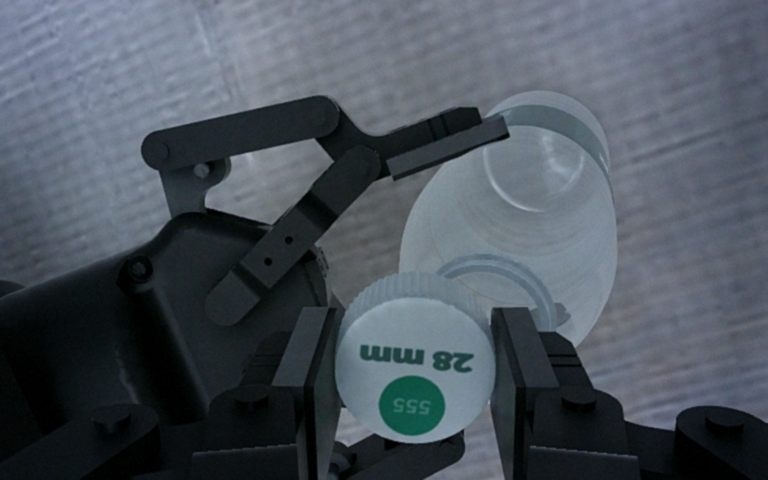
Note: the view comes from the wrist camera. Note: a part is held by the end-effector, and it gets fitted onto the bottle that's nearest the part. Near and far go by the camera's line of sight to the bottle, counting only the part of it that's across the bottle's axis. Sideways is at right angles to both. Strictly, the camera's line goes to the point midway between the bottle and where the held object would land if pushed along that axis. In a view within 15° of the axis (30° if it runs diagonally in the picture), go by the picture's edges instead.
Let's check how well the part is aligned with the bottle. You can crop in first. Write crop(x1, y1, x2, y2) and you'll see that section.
crop(250, 90, 640, 480)
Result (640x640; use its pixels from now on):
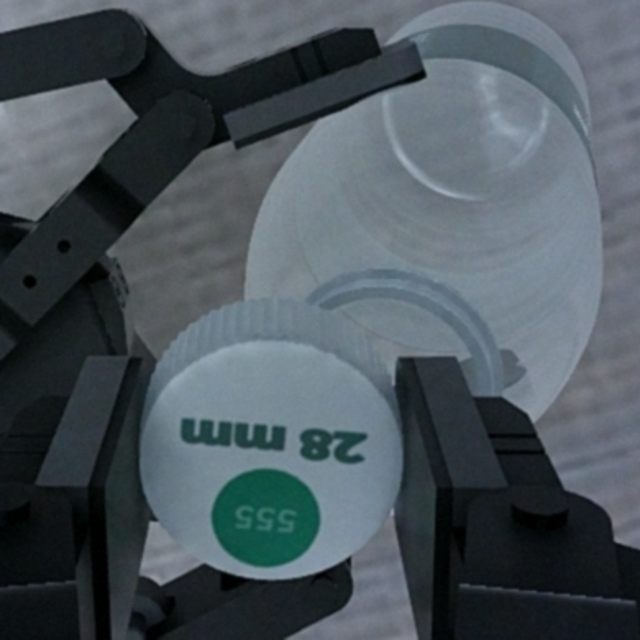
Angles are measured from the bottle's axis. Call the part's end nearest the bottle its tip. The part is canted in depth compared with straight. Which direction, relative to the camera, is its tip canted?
Away from the camera
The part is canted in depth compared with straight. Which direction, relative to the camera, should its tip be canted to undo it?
Toward the camera
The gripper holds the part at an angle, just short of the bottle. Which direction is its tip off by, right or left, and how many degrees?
Left, 11 degrees
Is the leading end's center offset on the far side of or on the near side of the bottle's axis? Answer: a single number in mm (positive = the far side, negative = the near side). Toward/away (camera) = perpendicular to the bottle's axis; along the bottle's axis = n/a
-0.5
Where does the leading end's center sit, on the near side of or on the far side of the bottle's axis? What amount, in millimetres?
0.5 mm to the near side
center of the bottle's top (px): x=371, y=424
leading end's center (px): x=271, y=416
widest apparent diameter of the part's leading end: 254 px
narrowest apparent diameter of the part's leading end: 234 px
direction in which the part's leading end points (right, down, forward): [0.03, -0.26, 0.96]
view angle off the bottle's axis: 24 deg
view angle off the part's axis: 23 deg
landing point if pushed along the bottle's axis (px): x=288, y=383
